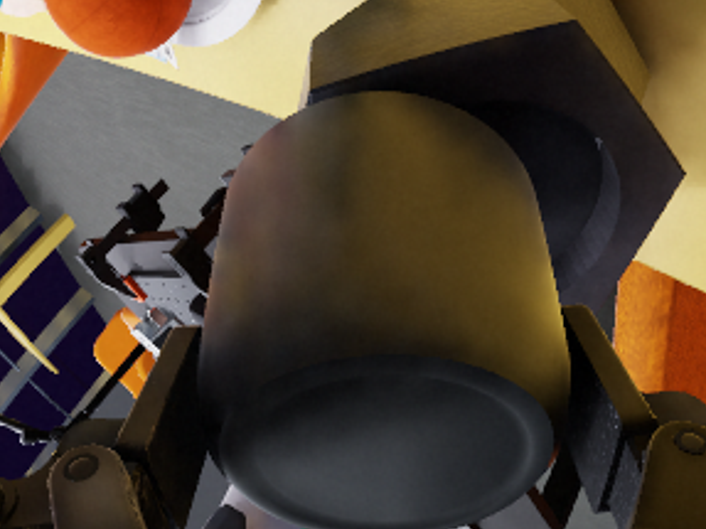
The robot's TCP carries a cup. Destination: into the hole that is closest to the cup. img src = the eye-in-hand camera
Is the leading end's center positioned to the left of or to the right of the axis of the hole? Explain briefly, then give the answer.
Leading end at [381, 238], hole at [485, 229]
Gap along the axis ≈ 8.2 mm
Pushed straight in, it lands at [378, 219]
Its miss has a component of 100.9 px to the left
Scale that way ≈ 3.68 px/mm
Offset = 100.9 / 3.68 = 27.4 mm
Final answer: left
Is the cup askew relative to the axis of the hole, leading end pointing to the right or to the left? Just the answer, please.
right
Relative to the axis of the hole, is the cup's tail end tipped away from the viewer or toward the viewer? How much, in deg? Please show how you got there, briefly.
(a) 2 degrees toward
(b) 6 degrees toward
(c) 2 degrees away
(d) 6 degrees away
If it were straight, the cup would be seen about 40° from end-on
It's seen about 34° from end-on
Its tail end leans 40 - 34 = 6° toward the viewer, so its leading end points away from the viewer
Final answer: b
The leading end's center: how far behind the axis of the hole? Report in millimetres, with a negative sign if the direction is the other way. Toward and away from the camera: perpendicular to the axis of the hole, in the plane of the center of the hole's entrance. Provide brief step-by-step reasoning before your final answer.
Leading end at [381, 238], hole at [485, 229]
Gap along the axis ≈ 8.2 mm
Pushed straight in, it lands at [378, 219]
Its miss has a component of 37.0 px toward the viewer
Scale that way ≈ 2.82 px/mm
Offset = 37.0 / 2.82 = 13.1 mm
Final answer: -13.1
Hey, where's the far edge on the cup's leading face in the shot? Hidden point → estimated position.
[417, 348]
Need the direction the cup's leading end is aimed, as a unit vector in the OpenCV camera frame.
[-0.08, -0.62, 0.78]
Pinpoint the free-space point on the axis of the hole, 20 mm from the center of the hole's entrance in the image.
[503, 278]
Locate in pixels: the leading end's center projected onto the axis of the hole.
[492, 248]
